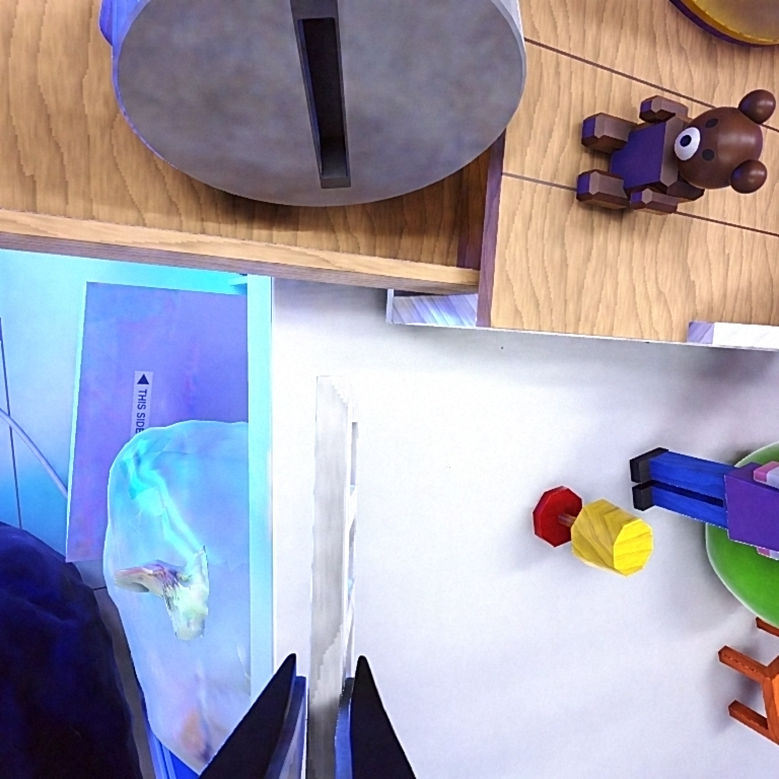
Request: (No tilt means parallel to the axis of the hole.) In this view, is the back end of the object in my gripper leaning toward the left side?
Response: Yes
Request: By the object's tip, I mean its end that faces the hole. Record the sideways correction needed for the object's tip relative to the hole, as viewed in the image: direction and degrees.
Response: Left, 5°
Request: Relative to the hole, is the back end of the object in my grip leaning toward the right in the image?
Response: No
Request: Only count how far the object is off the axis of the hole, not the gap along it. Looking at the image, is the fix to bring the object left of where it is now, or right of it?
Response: The fix is to bring it right.
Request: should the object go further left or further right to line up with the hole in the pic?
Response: further right
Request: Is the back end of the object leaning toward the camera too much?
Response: No
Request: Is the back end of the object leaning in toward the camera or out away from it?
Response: away
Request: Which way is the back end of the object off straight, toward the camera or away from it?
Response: Away from the camera, by 6°.
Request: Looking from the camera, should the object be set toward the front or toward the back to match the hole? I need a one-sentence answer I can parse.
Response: It should be set toward the front.
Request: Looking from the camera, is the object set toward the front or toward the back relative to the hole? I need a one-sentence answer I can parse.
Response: It is set toward the back.
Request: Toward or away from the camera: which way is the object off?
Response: Away from the camera
